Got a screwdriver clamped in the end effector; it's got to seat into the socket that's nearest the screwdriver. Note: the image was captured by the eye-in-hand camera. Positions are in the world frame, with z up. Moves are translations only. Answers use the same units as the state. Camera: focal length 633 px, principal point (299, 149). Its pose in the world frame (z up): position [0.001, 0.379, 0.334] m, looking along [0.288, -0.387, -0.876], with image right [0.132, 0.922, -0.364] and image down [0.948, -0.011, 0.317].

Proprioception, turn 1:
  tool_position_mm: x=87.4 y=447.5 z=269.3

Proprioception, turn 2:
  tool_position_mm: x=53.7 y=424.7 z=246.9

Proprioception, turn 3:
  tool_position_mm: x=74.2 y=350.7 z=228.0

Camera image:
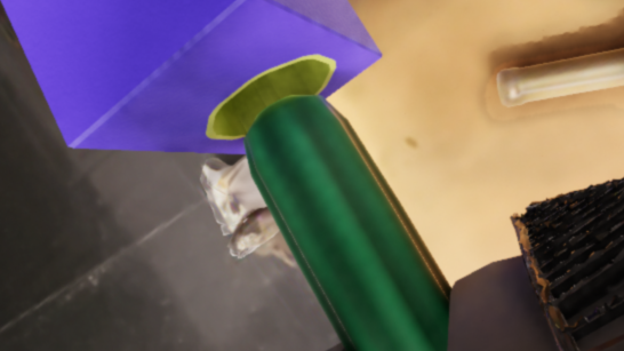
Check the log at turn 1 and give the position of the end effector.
x=87.4 y=447.5 z=269.3
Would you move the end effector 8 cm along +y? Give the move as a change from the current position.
x=0.0 y=80.0 z=0.0
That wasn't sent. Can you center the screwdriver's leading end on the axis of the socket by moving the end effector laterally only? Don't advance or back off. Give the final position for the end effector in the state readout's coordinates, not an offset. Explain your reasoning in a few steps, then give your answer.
Now at x=74.2 y=350.7 z=228.0
Move by x=-0.9 y=0.5 z=1.5
x: 74.2 - 0.9 = 73.3
y: 350.7 + 0.5 = 351.2
z: 228.0 + 1.5 = 229.5
Answer: x=73.3 y=351.2 z=229.5
